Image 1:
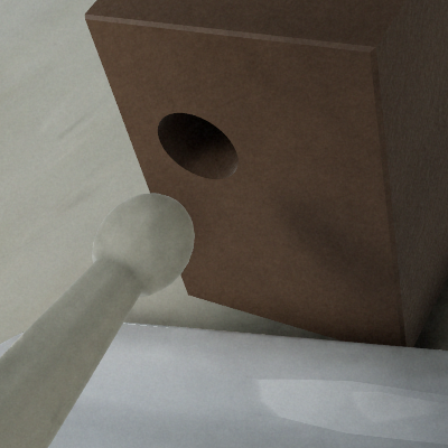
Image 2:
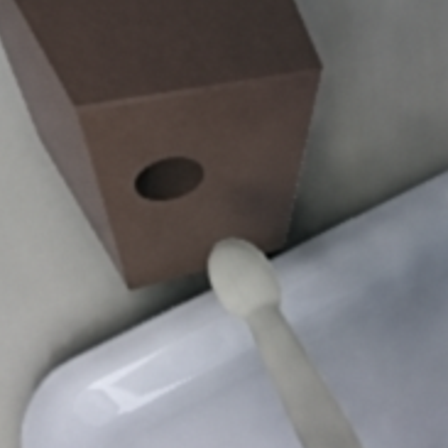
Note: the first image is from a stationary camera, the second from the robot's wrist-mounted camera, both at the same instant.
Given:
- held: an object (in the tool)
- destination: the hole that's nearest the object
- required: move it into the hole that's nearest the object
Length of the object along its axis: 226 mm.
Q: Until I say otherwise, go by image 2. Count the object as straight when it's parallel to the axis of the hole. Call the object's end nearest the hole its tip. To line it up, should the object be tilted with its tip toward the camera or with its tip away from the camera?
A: Tilt it 3° with its tip toward the camera.
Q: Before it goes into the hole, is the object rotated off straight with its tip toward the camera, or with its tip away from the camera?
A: It's rotated with its tip away from the camera.
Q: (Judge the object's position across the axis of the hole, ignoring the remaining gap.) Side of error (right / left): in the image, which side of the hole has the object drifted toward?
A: Right
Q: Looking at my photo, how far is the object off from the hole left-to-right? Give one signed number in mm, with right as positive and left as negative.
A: +4 mm
